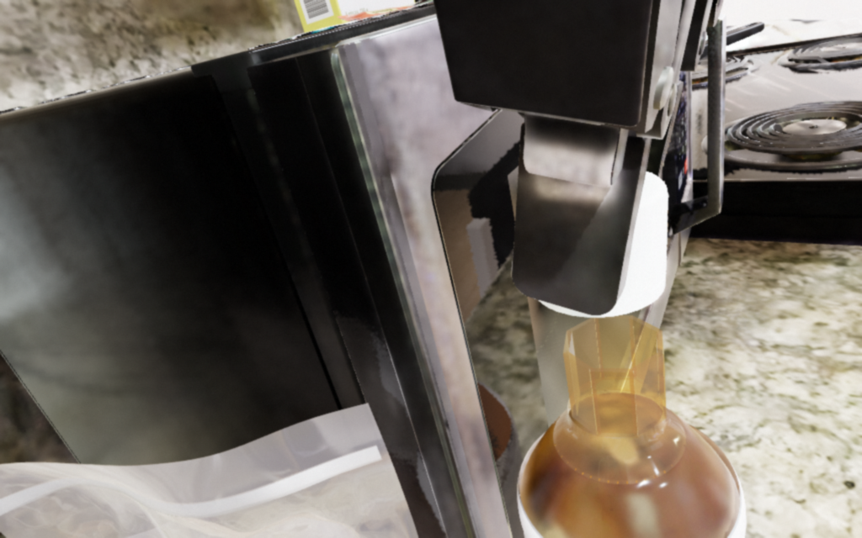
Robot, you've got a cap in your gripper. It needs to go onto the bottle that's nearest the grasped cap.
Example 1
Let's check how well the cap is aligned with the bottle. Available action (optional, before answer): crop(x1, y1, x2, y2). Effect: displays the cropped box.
crop(510, 240, 710, 440)
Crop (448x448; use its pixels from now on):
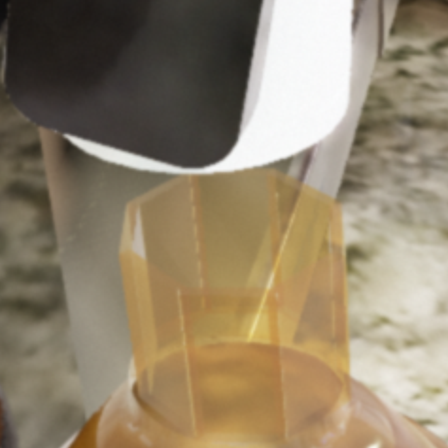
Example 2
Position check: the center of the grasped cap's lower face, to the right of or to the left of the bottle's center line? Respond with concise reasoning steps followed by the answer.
Bottom at x=193, y=96, bottle at x=228, y=227
Gap along the axis ≈ 18.6 mm
Pushed straight on, it lands at x=207, y=234
Its miss has a component of 21.9 px left
Scale that way ≈ 9.14 px/mm
Offset = 21.9 / 9.14 = 2.4 mm
Final answer: left
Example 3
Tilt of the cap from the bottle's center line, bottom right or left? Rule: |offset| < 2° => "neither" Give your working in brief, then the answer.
Bottom at x=193, y=96
10 mm back along its center line: x=186, y=13
If it were straight, that would be at x=185, y=14
The difference has a component of 1.3 px right
At about 10.04 px/mm, that's 1.3 / 10.04 = 0.1 mm
Its tail end leans asin(0.1 / 10) = 1° that way, so its bottom points left
Final answer: neither
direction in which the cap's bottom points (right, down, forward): [0.21, 0.87, 0.44]
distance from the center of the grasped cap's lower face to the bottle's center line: 2.7 mm
